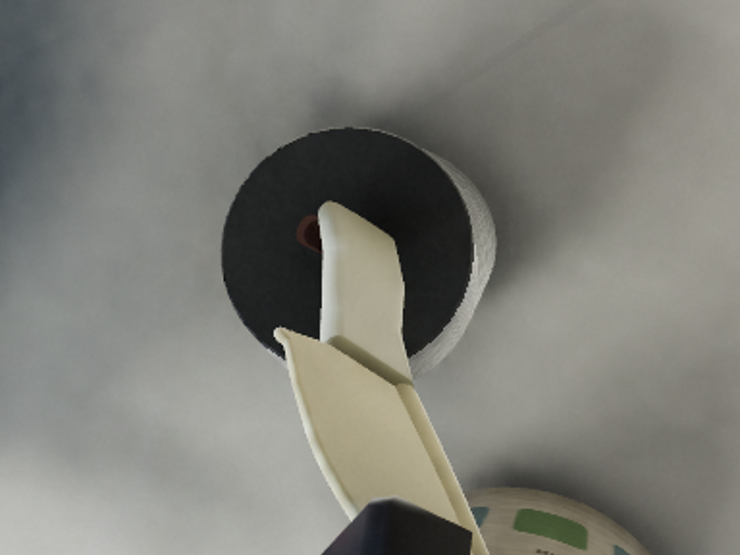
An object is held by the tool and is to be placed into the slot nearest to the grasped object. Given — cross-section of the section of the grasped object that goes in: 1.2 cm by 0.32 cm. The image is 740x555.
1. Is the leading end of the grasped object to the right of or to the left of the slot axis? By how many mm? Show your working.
Leading end at (355, 225), slot at (345, 247)
Gap along the axis ≈ 1.7 mm
Pushed straight in, it lands at (356, 228)
Its miss has a component of 12.1 px to the right
Scale that way ≈ 7.03 px/mm
Offset = 12.1 / 7.03 = 1.7 mm
Answer: 1.7 mm right

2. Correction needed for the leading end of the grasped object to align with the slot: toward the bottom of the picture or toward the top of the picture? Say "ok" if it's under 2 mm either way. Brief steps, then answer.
Leading end at (355, 225), slot at (345, 247)
Gap along the axis ≈ 1.7 mm
Pushed straight in, it lands at (356, 228)
Its miss has a component of 19.2 px toward the top of the picture
Scale that way ≈ 6.87 px/mm
Offset = 19.2 / 6.87 = 2.8 mm
Answer: Down

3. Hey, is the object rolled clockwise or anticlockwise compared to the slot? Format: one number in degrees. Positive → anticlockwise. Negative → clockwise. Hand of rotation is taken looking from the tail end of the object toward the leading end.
-6

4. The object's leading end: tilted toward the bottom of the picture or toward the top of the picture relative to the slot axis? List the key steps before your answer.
Leading end at (355, 225)
50 mm back along its center line: (379, 310)
If it were straight, that would be at (310, 125)
The difference has a component of 177.9 px toward the bottom of the picture
At about 8.62 px/mm, that's 177.9 / 8.62 = 20.6 mm
Its tail end leans asin(20.6 / 50) = 24° that way, so its leading end points toward the top of the picture
Answer: Up

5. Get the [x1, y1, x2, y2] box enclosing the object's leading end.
[324, 202, 387, 247]

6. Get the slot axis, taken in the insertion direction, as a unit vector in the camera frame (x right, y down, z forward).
[0.18, 0.23, 0.96]

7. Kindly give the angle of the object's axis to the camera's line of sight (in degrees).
12

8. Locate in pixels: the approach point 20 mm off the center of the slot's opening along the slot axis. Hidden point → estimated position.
(328, 214)

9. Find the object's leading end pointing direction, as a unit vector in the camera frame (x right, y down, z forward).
[0.03, -0.18, 0.98]

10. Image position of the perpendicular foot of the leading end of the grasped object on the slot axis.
(344, 245)
